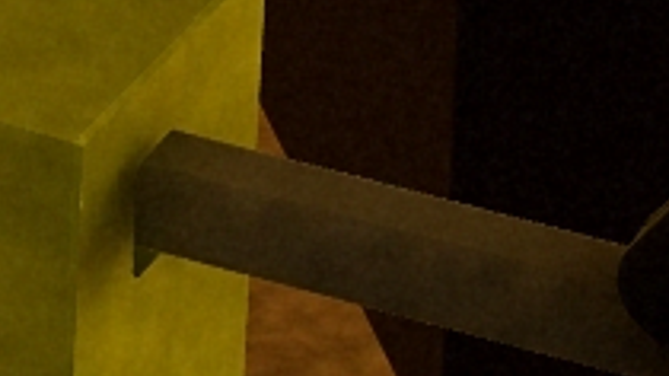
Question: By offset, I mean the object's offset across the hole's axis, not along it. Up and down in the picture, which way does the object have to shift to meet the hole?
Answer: Down
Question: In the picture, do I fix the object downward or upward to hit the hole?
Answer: Fix it downward in the picture.
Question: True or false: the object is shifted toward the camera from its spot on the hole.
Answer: True
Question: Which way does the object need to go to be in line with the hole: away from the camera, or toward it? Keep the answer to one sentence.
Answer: It needs to go away from the camera.
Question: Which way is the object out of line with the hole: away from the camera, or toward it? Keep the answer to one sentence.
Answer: It is out of line toward the camera.
